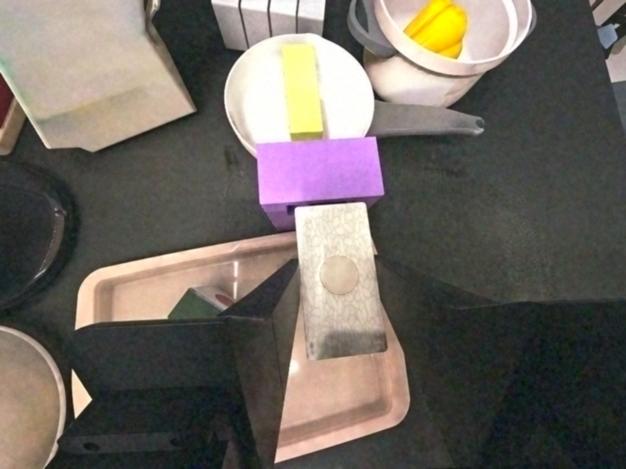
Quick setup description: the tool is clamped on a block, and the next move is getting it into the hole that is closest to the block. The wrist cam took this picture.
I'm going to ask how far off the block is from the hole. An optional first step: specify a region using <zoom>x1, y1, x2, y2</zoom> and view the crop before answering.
<zoom>200, 150, 460, 410</zoom>
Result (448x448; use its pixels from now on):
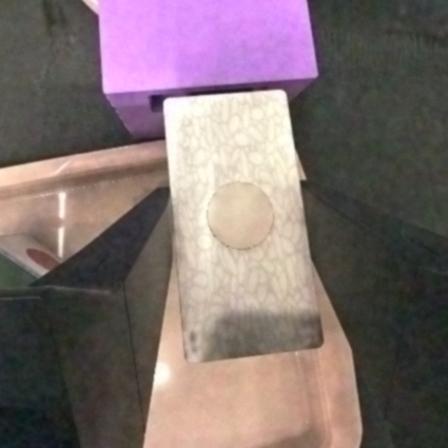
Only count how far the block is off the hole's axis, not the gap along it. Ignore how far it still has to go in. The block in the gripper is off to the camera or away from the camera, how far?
To the camera, 5 mm.
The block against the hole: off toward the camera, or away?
toward the camera
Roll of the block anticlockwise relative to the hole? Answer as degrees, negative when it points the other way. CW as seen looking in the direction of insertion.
-1
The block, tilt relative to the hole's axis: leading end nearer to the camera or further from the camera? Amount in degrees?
further, 3 degrees
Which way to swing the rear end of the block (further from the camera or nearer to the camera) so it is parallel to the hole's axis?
further
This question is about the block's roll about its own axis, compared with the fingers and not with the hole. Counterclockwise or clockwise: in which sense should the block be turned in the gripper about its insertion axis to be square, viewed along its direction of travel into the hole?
Counterclockwise
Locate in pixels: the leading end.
(220, 104)
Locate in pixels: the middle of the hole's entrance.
(205, 100)
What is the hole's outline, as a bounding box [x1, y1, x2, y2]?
[147, 86, 268, 112]
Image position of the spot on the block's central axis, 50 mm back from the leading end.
(239, 267)
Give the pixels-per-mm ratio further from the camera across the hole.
0.8
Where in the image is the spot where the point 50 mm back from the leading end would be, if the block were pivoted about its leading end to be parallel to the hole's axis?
(238, 266)
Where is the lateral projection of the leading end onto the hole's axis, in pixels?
(206, 109)
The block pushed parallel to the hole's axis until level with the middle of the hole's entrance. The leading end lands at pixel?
(219, 94)
